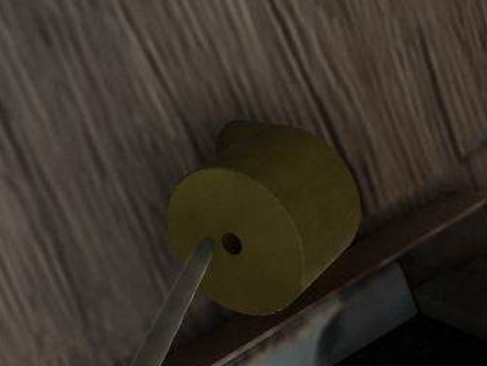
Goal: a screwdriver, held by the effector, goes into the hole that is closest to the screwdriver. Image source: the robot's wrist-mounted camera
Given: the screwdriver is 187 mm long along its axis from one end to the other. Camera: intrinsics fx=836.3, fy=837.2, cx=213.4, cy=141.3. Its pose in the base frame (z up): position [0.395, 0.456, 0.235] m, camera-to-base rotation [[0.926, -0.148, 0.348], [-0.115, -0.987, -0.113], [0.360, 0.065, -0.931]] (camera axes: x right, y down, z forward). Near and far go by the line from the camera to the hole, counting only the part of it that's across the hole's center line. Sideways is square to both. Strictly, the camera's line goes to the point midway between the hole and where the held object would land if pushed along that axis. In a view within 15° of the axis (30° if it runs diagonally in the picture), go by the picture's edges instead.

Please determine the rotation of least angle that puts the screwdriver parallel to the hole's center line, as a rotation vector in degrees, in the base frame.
[6, -25, 0]
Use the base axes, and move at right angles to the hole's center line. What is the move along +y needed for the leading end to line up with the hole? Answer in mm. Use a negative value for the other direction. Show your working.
Move toward the bottom of the picture ≈ 4.4 mm, along [0.42, -0.83, 0.36]
Move to the far side ≈ -1.5 mm, along [-0.35, -0.52, -0.78]
y: 4.4 × -0.83 + -1.5 × -0.52 = -2.9 mm
=> -2.9
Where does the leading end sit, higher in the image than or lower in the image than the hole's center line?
higher
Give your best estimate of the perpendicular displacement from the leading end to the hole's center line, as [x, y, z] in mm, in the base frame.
[2.4, -2.9, 2.8]
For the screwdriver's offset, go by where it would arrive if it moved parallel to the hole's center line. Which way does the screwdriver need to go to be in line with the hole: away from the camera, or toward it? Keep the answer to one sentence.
It needs to go toward the camera.
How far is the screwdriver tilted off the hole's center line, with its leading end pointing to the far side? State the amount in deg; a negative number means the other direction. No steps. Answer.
24
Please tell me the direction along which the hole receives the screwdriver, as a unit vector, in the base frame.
[0.84, 0.20, -0.51]
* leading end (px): [209, 238]
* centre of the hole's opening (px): [231, 243]
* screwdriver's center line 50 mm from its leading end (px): [161, 334]
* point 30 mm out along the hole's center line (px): [157, 303]
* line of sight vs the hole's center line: 45 degrees
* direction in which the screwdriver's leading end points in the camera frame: [0.18, -0.26, 0.95]
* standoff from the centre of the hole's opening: 3.4 mm
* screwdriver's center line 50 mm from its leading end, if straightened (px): [69, 346]
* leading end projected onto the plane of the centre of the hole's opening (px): [217, 232]
